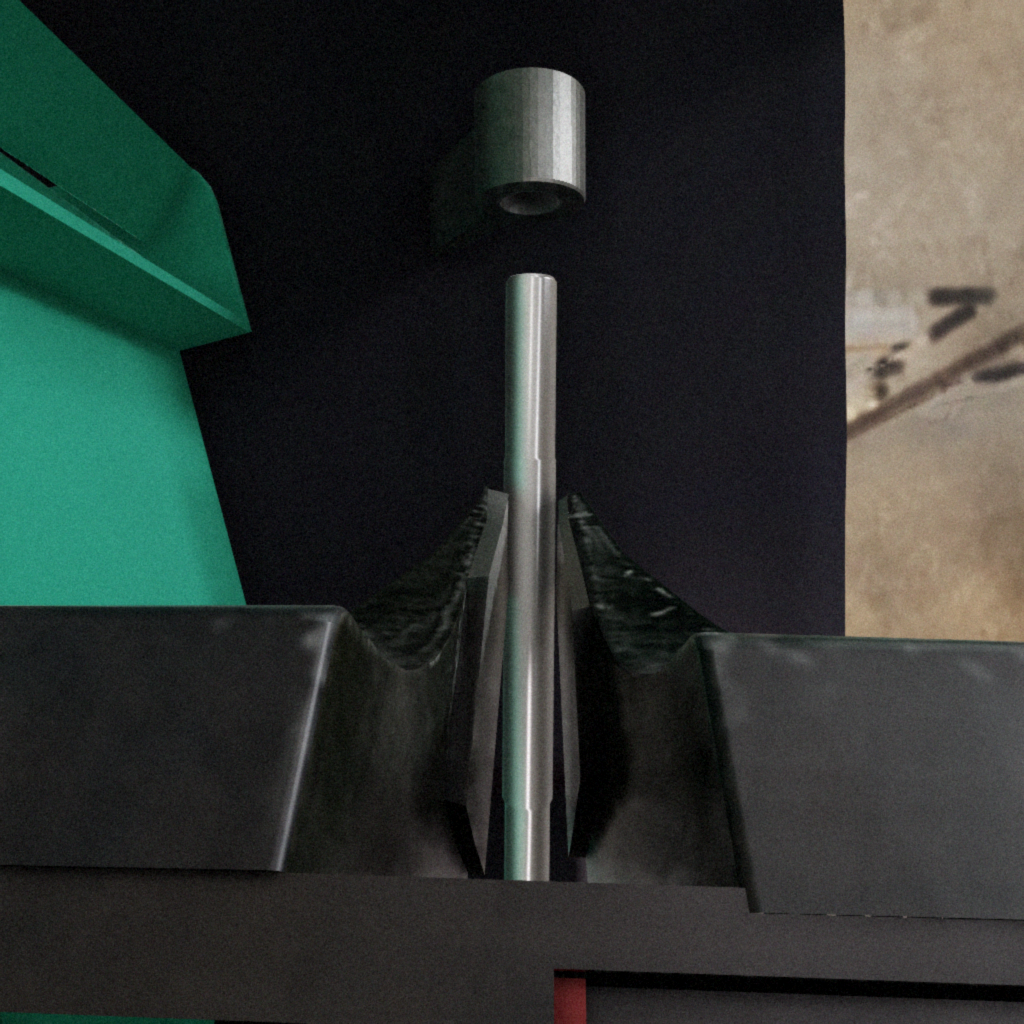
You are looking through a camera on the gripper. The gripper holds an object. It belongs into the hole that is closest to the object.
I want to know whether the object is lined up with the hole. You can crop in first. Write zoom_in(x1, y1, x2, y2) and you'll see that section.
zoom_in(340, 160, 730, 550)
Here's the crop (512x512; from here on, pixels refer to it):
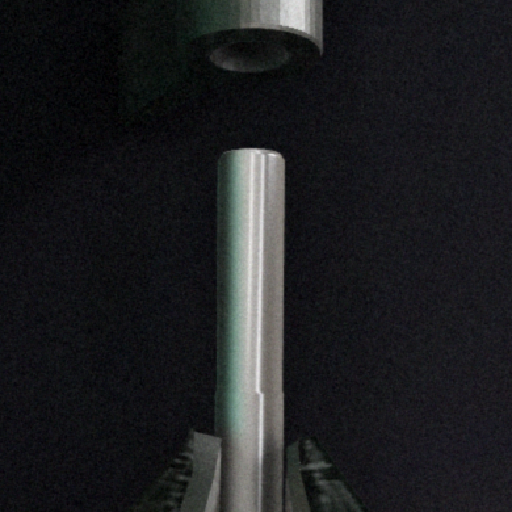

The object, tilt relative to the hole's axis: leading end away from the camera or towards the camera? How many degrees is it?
Towards, 4°

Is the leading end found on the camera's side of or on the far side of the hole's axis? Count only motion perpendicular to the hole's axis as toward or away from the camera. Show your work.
Leading end at (251, 154), hole at (249, 57)
Gap along the axis ≈ 15.6 mm
Pushed straight in, it lands at (250, 48)
Its miss has a component of 9.3 px towards the camera
Scale that way ≈ 2.62 px/mm
Offset = 9.3 / 2.62 = 3.5 mm
Answer: Camera's side

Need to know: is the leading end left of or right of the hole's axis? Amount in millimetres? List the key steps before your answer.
Leading end at (251, 154), hole at (249, 57)
Gap along the axis ≈ 15.6 mm
Pushed straight in, it lands at (250, 48)
Its miss has a component of 1.5 px right
Scale that way ≈ 6.71 px/mm
Offset = 1.5 / 6.71 = 0.2 mm
Answer: Right, 0.2 mm

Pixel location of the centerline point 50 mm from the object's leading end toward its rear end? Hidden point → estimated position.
(248, 491)

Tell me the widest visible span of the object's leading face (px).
67 px

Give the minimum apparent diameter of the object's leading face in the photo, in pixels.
15 px

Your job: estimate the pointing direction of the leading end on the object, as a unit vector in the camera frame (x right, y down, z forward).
[0.01, -1.00, -0.09]
